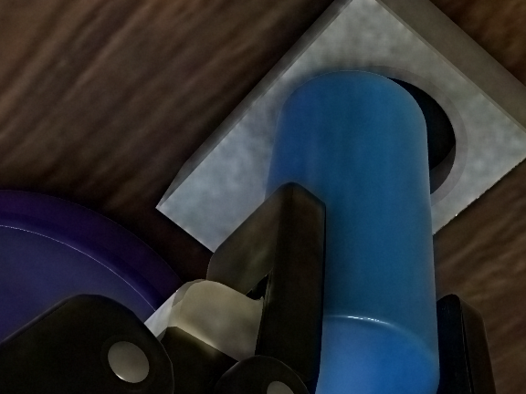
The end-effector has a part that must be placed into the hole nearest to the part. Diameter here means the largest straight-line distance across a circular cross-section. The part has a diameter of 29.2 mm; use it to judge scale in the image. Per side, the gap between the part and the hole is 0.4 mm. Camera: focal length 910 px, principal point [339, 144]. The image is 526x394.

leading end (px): [351, 130]
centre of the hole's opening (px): [380, 144]
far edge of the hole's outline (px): [361, 204]
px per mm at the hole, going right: 5.0
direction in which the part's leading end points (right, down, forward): [0.04, -0.61, 0.79]
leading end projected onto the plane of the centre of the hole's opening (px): [354, 121]

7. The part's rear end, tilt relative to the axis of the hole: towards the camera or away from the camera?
away

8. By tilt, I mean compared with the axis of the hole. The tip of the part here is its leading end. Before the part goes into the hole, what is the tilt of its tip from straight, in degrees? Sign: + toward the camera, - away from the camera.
+7°

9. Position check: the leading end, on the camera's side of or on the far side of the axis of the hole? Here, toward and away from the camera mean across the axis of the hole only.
camera's side

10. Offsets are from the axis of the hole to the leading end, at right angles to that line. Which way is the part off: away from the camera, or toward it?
toward

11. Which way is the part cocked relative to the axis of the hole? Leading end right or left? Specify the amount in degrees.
left, 9°
